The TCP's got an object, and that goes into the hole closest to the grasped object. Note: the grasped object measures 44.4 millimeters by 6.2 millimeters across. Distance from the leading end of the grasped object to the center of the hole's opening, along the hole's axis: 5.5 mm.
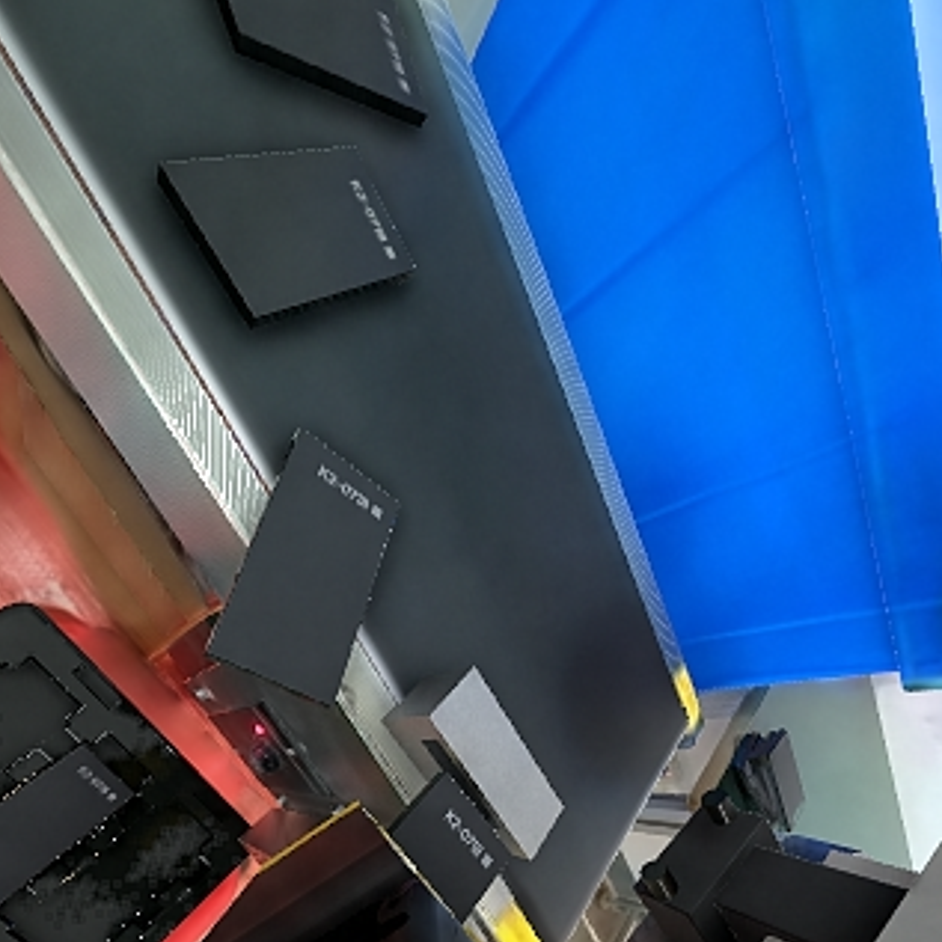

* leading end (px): (476, 813)
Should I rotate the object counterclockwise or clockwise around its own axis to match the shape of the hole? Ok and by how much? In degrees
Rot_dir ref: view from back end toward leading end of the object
6 degrees clockwise
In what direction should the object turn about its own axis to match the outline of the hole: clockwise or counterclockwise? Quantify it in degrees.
6 degrees clockwise
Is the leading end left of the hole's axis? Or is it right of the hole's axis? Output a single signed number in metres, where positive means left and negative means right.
-0.011
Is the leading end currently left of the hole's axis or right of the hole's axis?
right
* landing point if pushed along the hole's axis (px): (484, 802)
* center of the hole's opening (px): (462, 786)
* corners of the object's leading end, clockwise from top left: (438, 770), (447, 770), (513, 854), (503, 852)
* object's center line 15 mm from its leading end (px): (453, 843)
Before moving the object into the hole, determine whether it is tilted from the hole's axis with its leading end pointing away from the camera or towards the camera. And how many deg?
2 degrees towards
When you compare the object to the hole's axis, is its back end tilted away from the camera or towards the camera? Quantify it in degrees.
2 degrees away
